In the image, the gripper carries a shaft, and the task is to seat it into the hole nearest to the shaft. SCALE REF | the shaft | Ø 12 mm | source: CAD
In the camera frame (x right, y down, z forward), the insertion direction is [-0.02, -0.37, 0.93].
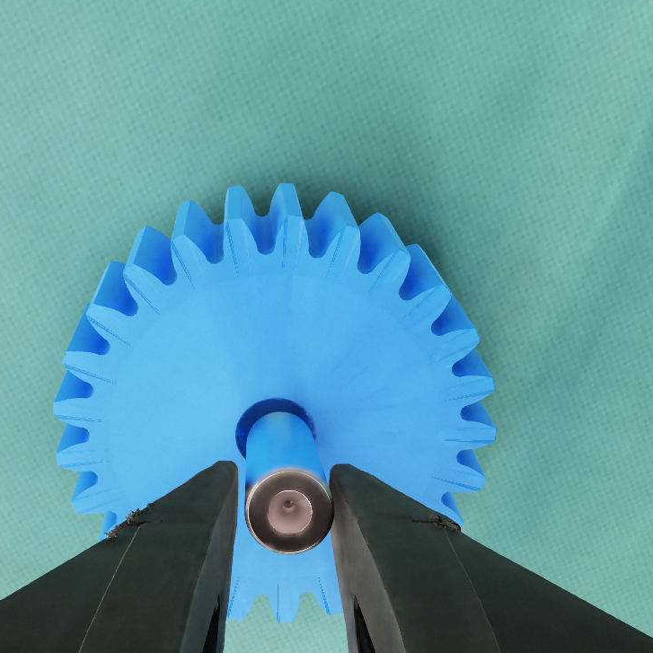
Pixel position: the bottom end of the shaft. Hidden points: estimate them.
(280, 444)

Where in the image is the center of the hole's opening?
(275, 435)

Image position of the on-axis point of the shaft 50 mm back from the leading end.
(289, 512)

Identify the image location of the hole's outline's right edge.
(313, 431)

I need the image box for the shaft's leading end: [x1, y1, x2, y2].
[246, 411, 313, 477]

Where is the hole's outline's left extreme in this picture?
(238, 438)

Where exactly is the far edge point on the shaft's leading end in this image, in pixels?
(283, 477)

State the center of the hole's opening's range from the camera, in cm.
19.6 cm

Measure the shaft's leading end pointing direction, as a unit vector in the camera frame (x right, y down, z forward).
[-0.01, -0.13, 0.99]

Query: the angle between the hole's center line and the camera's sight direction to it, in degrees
24°

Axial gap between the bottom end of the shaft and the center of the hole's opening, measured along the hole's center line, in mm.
4 mm

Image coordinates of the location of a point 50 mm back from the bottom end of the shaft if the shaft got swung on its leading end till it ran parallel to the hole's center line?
(294, 596)

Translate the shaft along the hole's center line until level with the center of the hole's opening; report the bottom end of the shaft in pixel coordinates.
(279, 435)

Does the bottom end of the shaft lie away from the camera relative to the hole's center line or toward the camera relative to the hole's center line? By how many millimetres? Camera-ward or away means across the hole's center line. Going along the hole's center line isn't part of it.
0 mm

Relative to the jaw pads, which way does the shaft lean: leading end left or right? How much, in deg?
Left, 2°

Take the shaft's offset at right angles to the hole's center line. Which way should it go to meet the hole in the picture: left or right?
Left

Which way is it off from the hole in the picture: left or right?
Right

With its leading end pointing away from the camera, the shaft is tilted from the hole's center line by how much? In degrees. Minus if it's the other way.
14

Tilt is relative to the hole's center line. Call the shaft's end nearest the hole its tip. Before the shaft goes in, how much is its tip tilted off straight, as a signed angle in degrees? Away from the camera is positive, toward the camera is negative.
+14°
